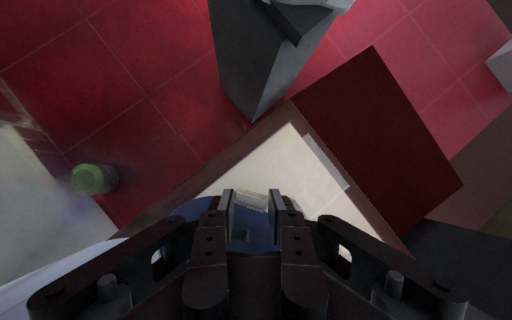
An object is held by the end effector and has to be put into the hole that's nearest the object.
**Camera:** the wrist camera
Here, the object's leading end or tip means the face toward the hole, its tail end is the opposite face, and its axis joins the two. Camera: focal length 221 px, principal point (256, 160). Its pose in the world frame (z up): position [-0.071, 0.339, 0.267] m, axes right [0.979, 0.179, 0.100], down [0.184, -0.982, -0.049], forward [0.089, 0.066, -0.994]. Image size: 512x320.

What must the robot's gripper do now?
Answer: Tilt the object's tail end 10 degrees right and 5 degrees closer to the camera, pivoting on its leading end. Turn it 26 degrees counterclockwise, as seen from its tail end. Move the object 13 mm left and 12 mm closer to the camera. Then push it straight in.
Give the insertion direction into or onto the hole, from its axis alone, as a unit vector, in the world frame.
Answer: [0.00, -0.87, -0.49]
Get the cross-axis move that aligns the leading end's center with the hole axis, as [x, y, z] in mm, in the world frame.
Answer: [-13.9, -5.5, 9.6]
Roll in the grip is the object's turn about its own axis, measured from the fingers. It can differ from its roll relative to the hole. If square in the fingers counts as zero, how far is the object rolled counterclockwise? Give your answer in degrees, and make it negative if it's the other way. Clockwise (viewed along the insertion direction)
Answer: -27
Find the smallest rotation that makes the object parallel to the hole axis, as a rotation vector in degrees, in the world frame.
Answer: [5, 5, -8]
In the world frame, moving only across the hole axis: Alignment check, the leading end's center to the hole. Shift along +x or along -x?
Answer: -x
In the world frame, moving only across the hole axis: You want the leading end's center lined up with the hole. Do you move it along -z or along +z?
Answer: +z
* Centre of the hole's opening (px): (225, 232)
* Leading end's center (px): (249, 206)
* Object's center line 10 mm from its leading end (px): (250, 194)
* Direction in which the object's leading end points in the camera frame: [-0.04, 0.93, 0.35]
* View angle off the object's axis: 57 degrees
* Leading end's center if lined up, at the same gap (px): (229, 213)
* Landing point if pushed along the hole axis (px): (245, 224)
